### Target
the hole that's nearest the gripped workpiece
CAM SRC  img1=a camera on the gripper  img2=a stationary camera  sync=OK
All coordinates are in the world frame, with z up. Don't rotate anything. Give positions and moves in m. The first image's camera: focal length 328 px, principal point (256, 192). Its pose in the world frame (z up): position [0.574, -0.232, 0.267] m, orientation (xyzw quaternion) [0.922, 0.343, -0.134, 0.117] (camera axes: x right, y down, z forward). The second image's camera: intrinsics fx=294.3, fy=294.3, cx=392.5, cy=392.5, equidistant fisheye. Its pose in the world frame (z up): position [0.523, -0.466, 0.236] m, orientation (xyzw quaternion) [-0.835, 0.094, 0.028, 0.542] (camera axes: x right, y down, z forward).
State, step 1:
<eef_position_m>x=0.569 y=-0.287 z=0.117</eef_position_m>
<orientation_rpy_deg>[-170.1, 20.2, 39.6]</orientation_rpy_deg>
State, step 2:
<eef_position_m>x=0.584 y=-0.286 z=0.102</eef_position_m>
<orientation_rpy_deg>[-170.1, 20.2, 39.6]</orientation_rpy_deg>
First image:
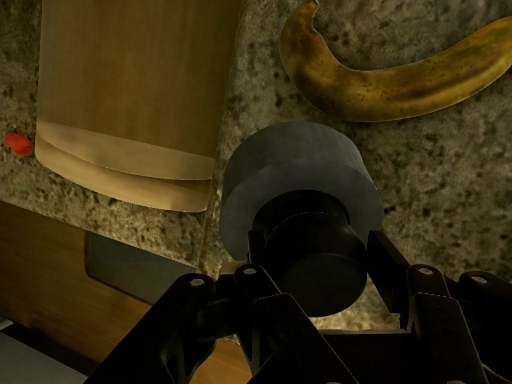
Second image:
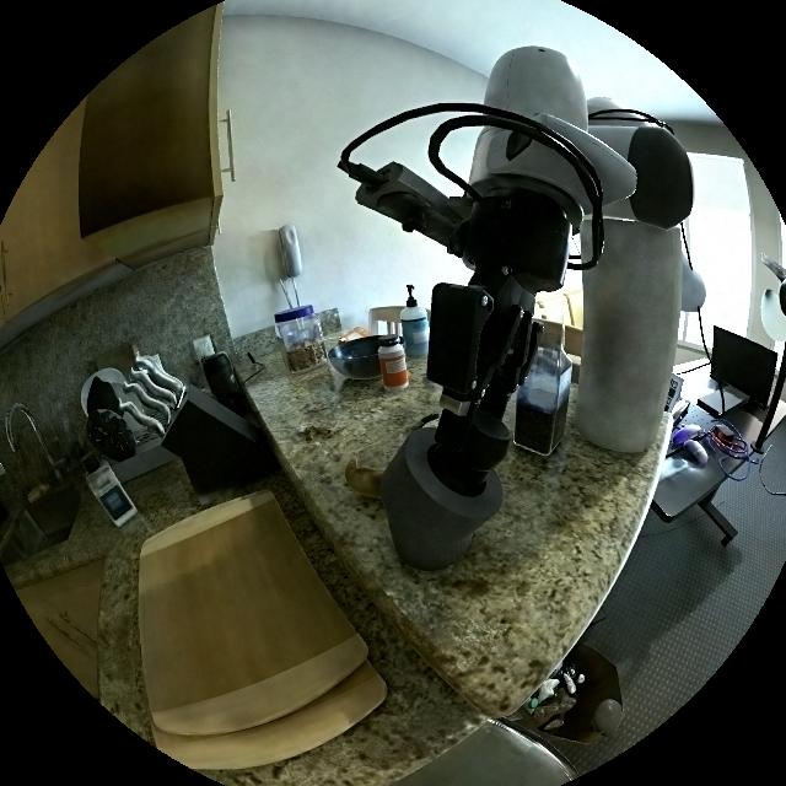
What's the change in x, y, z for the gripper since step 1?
x=0.015 y=0.001 z=-0.015

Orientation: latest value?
[-170.1, 20.2, 39.6]

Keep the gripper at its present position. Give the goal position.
x=0.584 y=-0.286 z=0.102
